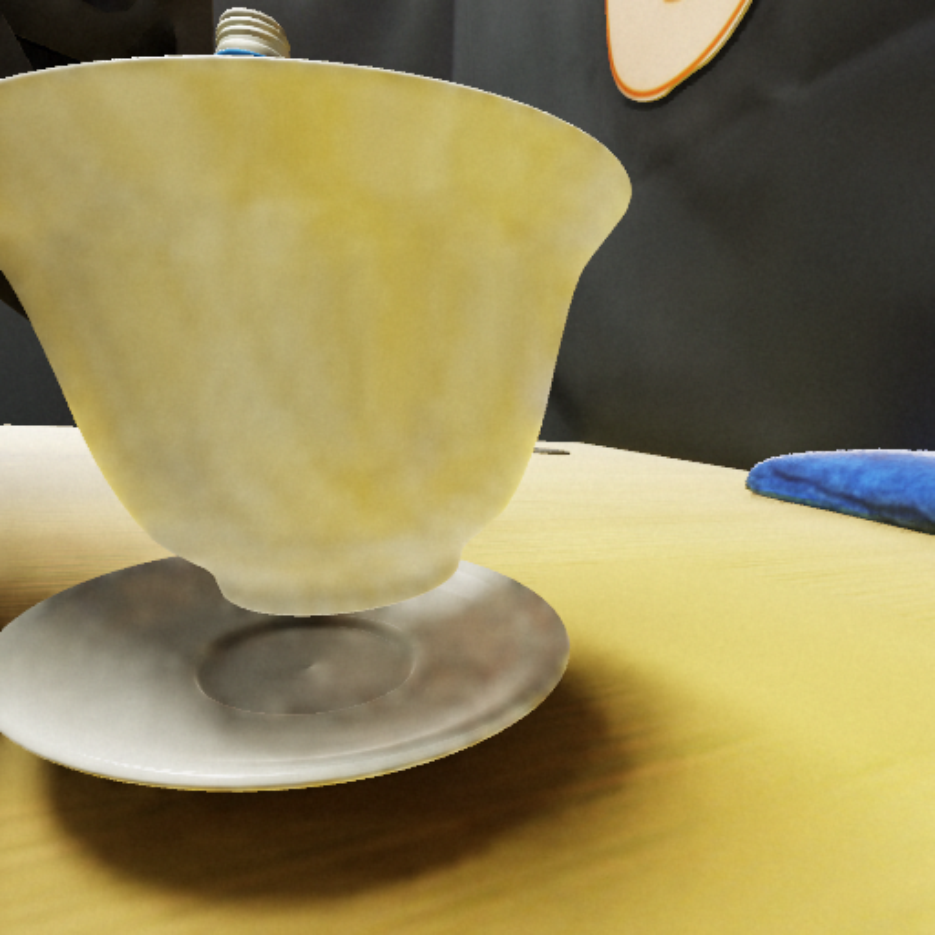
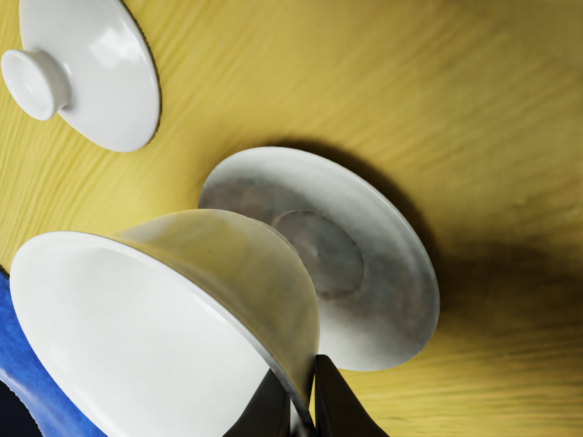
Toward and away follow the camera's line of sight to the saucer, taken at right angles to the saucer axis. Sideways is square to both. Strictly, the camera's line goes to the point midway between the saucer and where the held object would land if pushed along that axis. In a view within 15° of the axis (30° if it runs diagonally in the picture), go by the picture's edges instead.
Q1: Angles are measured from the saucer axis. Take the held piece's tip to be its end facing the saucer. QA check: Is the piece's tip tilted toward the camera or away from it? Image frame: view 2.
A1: The tip is tilted 5° away from the camera.
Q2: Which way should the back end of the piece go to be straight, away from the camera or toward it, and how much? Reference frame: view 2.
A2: Away from the camera, 5 degrees.
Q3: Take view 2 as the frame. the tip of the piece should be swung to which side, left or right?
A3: right
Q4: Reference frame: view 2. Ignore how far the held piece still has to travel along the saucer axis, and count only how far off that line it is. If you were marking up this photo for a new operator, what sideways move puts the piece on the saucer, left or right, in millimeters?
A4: Right, 13.3 mm
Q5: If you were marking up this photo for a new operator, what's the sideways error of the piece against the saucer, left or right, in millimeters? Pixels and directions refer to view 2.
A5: Left, 13.3 mm
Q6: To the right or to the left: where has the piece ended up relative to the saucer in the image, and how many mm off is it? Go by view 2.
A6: To the left, 13.3 mm
